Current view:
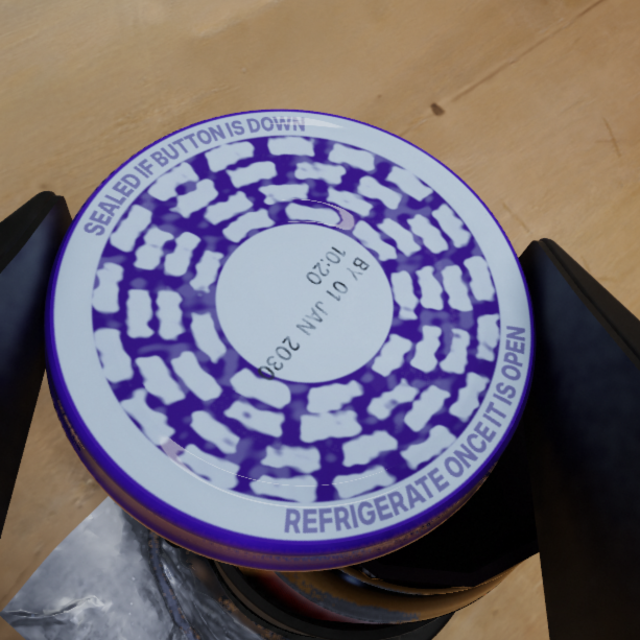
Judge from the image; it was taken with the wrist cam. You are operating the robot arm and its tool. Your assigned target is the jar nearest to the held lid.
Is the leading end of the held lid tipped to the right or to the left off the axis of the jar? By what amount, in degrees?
0 degrees
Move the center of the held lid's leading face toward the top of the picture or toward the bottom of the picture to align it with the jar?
down
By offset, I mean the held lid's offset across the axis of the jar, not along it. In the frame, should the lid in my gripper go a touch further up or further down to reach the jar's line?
down
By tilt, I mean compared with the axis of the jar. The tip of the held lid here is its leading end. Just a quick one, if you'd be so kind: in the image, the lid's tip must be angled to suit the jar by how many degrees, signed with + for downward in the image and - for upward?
-7°
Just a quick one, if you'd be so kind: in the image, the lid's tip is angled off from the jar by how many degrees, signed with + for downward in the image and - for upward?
+7°
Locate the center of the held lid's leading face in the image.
(300, 321)
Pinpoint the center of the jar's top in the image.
(437, 398)
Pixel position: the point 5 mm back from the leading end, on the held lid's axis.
(304, 306)
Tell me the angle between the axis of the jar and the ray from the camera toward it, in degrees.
20
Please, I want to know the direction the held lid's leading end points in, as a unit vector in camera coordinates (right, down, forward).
[-0.22, 0.52, 0.83]
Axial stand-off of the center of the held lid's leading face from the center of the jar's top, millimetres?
24.3 mm
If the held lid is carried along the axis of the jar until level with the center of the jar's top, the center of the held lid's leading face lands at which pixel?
(284, 367)
